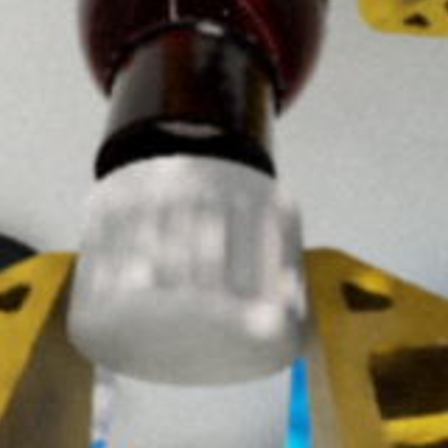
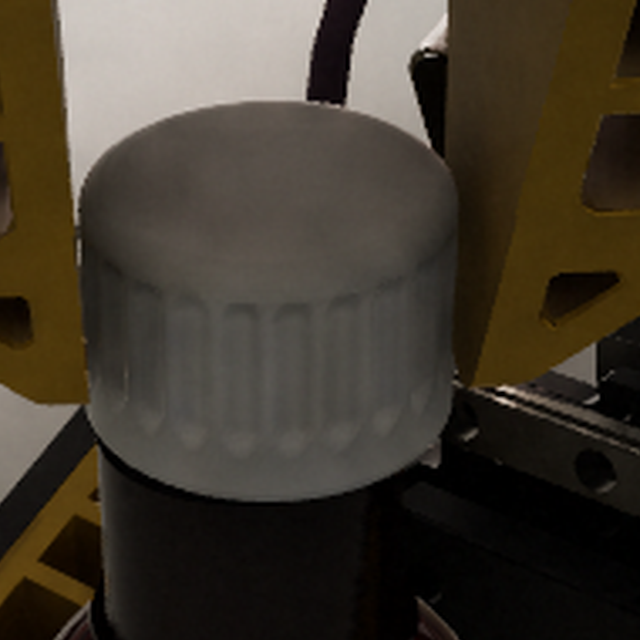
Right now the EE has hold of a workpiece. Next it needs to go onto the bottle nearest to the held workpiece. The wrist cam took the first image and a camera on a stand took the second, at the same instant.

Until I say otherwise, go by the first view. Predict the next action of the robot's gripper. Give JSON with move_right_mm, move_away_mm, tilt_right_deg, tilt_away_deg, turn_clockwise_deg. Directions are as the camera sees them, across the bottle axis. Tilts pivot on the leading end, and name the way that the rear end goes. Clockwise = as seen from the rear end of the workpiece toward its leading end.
{"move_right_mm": -1.8, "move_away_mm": -2.9, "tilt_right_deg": -1, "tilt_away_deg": -5, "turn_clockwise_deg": 0}
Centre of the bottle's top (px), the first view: [184, 180]
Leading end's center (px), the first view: [193, 221]
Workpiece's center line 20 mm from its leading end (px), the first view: [185, 355]
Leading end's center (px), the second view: [266, 392]
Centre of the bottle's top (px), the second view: [248, 425]
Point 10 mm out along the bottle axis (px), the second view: [246, 319]
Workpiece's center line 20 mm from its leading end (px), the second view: [266, 179]
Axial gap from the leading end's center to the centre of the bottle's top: 4.8 mm
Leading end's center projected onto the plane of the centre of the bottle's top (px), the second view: [267, 443]
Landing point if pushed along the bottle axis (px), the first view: [195, 195]
